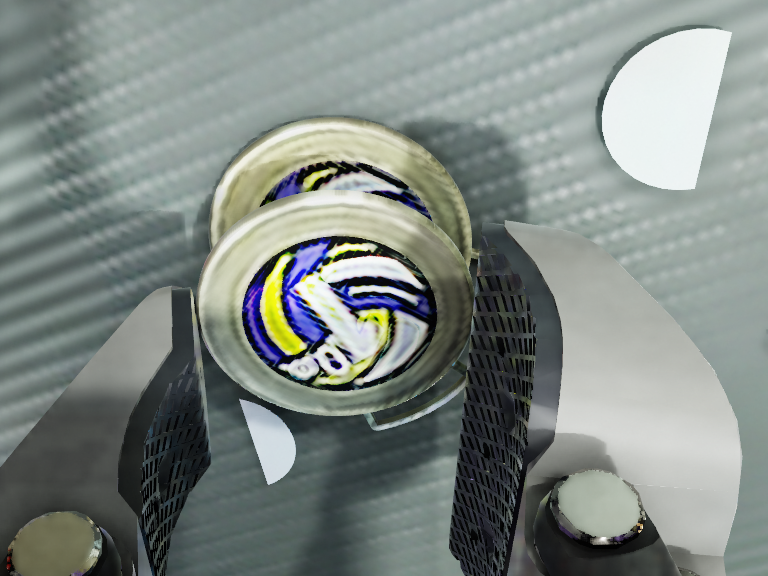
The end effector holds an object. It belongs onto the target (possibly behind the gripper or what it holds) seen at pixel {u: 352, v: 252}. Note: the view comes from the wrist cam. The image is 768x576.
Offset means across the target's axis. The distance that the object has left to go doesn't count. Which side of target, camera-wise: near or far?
Far.

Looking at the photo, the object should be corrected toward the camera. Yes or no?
Yes

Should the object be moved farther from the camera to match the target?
No

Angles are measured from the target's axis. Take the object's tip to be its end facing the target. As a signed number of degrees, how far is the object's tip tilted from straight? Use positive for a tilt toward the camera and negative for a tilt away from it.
+3°

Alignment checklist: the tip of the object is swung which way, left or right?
left

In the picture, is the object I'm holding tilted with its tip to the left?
Yes

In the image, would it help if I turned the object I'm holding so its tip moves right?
Yes

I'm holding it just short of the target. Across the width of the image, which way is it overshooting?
To the right.

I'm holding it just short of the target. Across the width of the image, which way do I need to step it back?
To the left.

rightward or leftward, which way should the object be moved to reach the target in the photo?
leftward
